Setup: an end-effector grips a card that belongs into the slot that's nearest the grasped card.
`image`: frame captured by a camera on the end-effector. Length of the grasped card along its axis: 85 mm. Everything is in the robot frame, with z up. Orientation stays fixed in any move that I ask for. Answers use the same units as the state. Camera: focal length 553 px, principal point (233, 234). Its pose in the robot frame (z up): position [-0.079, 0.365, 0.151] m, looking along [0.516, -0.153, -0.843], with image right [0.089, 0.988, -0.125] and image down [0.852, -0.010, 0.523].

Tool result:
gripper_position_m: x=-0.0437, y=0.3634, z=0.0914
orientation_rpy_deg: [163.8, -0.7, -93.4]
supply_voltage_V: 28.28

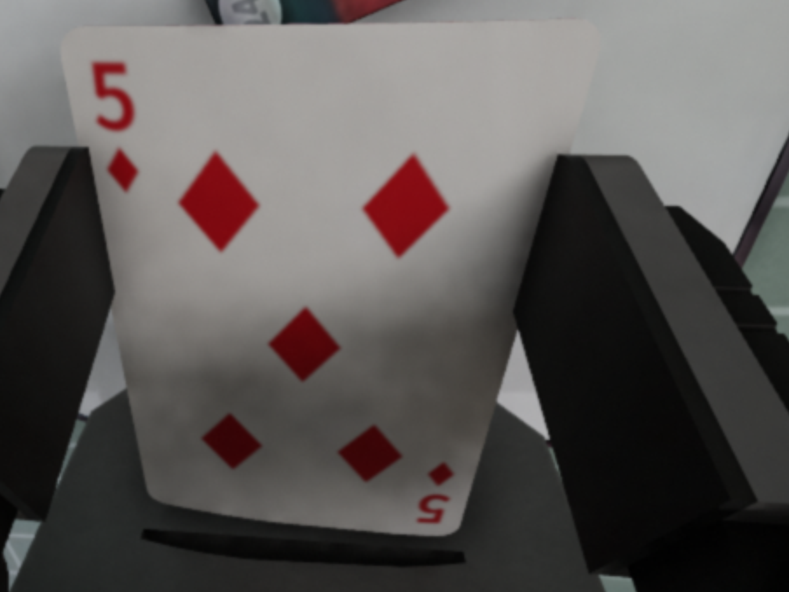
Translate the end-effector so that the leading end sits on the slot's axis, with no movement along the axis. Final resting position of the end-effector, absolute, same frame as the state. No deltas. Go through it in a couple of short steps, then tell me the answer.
Now at x=-0.0437, y=0.3634, z=0.0914
Move by x=0.0000, y=-0.0001, z=0.0032
x: -0.0437 + 0.0000 = -0.0437
y: 0.3634 - 0.0001 = 0.3633
z: 0.0914 + 0.0032 = 0.0946
Final answer: x=-0.0437, y=0.3633, z=0.0946
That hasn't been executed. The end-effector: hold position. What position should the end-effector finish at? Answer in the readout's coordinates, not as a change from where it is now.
x=-0.0437, y=0.3634, z=0.0914
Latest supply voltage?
28.28 V
